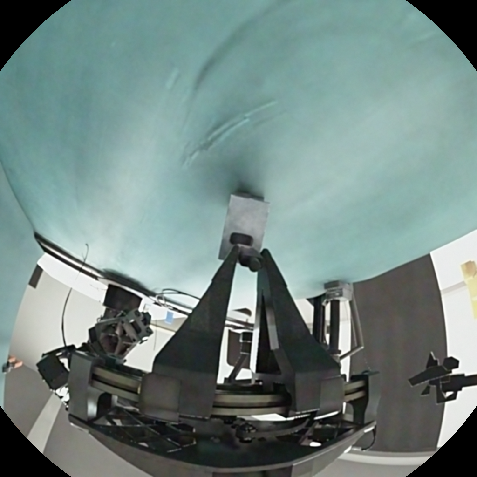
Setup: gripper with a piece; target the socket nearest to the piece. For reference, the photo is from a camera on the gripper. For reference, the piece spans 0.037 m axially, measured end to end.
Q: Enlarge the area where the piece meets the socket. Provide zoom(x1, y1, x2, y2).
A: zoom(190, 210, 290, 310)
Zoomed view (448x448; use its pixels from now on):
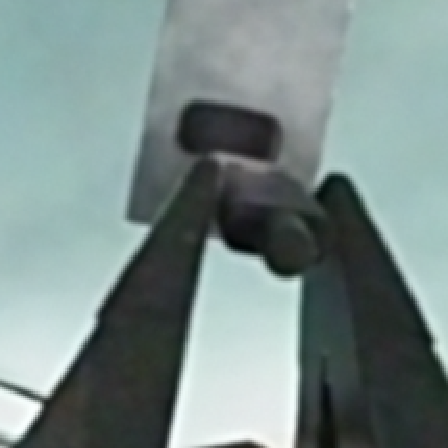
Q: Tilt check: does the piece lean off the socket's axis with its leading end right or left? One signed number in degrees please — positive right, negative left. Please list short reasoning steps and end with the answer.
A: Leading end at (245, 172)
30 mm back along its center line: (279, 236)
If it were straight, that would be at (255, 188)
The difference has a component of 24.1 px right
At about 8.1 px/mm, that's 24.1 / 8.1 = 3.0 mm
Its rear end leans asin(3.0 / 30) = 6° that way, so its leading end points left
Answer: -6
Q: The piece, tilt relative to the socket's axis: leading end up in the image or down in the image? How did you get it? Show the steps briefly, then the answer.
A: Leading end at (245, 172)
30 mm back along its center line: (279, 236)
If it were straight, that would be at (255, 188)
The difference has a component of 48.8 px down in the image
At about 8.1 px/mm, that's 48.8 / 8.1 = 6.0 mm
Its rear end leans asin(6.0 / 30) = 12° that way, so its leading end points up in the image
Answer: Up
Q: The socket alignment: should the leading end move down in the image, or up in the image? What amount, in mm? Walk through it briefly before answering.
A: Leading end at (245, 172), socket at (228, 136)
Gap along the axis ≈ 3.8 mm
Pushed straight in, it lands at (244, 171)
Its miss has a component of 34.9 px down in the image
Scale that way ≈ 6.28 px/mm
Offset = 34.9 / 6.28 = 5.6 mm
Answer: 5.6 mm up
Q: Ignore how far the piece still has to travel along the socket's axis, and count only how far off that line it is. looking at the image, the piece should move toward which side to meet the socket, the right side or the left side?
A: the left side
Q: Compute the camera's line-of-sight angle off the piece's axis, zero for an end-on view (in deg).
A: 17
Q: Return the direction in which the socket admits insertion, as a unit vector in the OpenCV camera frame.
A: [-0.01, -0.01, 1.00]
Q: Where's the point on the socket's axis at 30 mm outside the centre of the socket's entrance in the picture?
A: (234, 141)
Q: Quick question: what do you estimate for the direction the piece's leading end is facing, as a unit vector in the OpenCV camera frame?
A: [-0.11, -0.21, 0.97]
